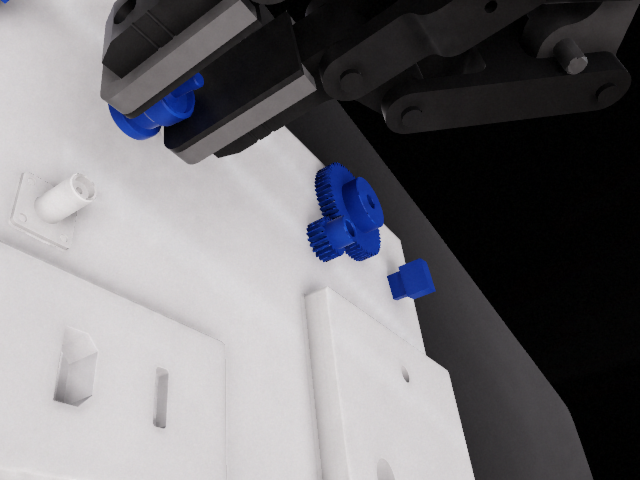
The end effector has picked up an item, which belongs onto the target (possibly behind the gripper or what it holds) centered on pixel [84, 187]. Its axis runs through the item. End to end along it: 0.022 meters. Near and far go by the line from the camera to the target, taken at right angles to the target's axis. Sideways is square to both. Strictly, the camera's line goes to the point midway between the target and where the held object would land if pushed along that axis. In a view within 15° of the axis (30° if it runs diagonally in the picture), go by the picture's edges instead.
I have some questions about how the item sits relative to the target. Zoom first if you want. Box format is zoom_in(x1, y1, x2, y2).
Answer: zoom_in(0, 0, 270, 270)
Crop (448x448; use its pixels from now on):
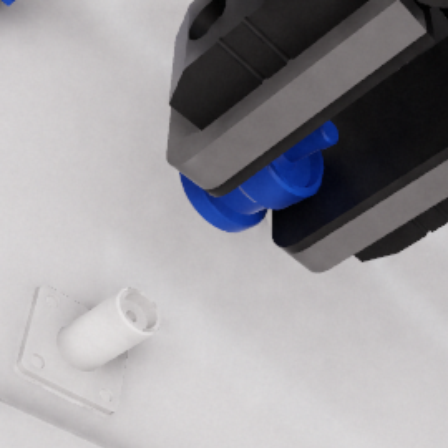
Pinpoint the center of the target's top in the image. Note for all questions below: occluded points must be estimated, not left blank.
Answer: [140, 310]
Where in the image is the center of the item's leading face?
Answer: [217, 186]
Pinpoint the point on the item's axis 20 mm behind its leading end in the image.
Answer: [321, 135]
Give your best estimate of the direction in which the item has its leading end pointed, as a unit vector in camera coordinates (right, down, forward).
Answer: [-0.85, 0.23, 0.47]
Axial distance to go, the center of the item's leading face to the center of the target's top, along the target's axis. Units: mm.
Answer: 27 mm
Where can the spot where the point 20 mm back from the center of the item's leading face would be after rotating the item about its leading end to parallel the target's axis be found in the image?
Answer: [322, 116]
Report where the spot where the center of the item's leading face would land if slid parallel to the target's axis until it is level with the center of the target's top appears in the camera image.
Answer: [96, 267]
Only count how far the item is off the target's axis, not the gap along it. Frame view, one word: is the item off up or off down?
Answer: up
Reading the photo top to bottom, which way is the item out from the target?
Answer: Toward the top
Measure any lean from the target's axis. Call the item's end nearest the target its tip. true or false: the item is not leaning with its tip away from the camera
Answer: false
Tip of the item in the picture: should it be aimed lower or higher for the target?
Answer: lower
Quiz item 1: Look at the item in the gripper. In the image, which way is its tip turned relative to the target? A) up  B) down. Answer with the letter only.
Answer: A
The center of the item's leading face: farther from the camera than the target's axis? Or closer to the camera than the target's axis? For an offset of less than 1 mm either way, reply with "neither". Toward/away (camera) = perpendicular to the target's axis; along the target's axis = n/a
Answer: Closer
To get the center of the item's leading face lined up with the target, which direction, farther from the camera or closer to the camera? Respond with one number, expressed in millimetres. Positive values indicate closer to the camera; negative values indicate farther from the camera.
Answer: -2
